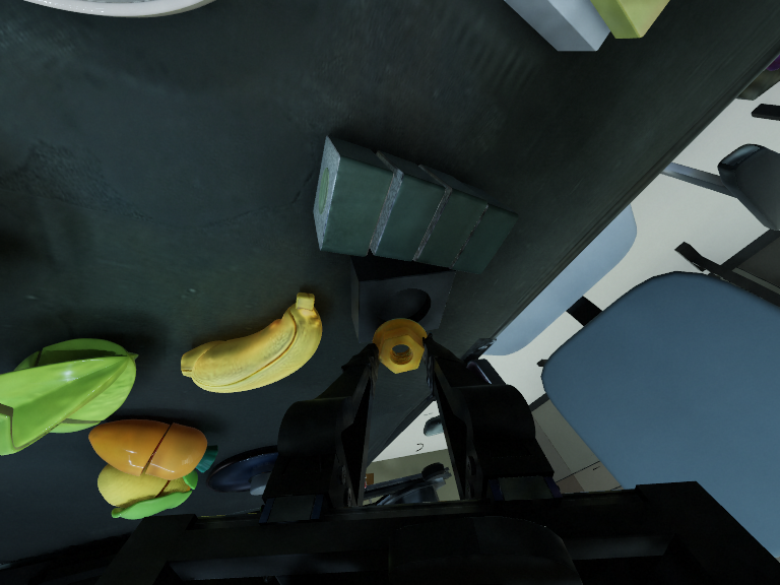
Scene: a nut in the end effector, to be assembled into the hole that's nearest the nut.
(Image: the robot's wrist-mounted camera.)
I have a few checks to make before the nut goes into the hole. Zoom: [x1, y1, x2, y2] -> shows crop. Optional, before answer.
[340, 260, 470, 390]
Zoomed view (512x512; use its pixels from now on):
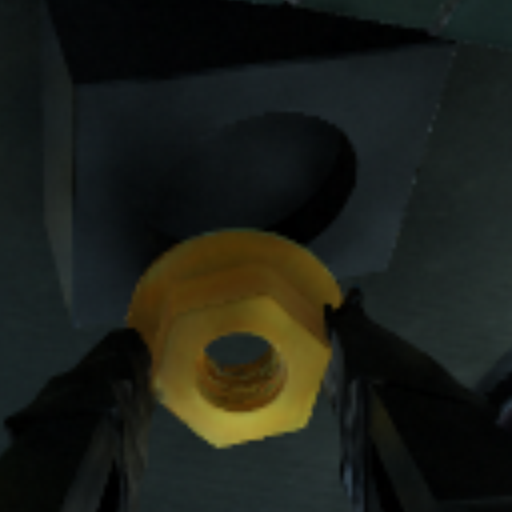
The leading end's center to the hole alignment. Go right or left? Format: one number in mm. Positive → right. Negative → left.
10.5
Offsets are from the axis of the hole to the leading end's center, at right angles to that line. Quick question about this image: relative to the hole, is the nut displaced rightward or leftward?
It's displaced leftward.
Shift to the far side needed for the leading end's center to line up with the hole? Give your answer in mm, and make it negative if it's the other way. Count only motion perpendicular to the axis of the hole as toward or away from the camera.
-9.3
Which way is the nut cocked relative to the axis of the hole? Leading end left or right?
right
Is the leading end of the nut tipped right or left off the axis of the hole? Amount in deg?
8° right
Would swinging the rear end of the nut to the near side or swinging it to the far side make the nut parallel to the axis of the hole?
far side
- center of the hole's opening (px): (253, 198)
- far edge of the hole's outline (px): (277, 260)
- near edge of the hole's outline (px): (225, 125)
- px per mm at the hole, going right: 6.2
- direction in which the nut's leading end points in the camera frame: [-0.01, -0.35, 0.94]
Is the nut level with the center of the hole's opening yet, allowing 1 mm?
no
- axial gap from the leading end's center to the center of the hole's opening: 15.0 mm
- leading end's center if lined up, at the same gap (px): (285, 268)
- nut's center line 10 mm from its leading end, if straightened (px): (257, 380)
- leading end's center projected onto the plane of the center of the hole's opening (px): (208, 256)
